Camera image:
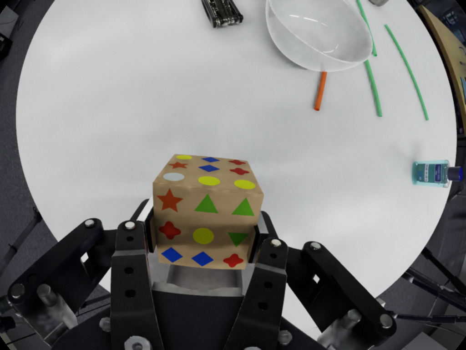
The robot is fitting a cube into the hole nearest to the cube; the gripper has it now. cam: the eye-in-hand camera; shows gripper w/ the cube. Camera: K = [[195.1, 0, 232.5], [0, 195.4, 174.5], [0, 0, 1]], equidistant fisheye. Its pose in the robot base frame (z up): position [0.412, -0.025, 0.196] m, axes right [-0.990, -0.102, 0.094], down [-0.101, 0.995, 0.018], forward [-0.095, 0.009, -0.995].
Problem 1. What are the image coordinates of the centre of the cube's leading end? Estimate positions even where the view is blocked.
(204, 241)

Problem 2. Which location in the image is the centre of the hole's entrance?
(206, 262)

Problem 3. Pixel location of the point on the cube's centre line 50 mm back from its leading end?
(208, 175)

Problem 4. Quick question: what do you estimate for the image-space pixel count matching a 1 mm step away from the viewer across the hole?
1.0

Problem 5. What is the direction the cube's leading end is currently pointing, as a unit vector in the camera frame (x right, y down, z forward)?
[-0.11, 0.93, 0.35]

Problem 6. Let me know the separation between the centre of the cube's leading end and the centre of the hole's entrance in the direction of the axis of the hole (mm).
26 mm

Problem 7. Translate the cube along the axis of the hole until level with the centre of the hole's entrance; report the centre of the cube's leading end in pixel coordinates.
(203, 262)

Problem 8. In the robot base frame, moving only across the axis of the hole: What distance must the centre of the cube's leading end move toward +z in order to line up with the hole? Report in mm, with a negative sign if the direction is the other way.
0

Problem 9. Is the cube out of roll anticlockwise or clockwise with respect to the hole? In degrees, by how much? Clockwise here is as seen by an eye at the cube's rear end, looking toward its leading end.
anticlockwise, 1°

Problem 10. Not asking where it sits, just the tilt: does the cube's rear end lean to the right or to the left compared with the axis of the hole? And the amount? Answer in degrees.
left, 1°

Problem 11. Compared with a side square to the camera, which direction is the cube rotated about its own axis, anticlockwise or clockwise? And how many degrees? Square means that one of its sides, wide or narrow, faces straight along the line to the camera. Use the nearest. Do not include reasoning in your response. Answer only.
clockwise, 1°

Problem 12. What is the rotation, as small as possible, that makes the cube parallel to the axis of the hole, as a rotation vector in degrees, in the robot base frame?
[-5, 0, -1]

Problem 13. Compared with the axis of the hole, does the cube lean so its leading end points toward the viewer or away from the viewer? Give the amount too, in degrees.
toward, 5°

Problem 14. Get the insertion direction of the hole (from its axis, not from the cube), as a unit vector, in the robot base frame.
[0.00, 0.90, -0.43]

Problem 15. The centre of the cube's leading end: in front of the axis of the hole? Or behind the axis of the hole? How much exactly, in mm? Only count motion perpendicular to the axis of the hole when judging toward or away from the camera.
0 mm
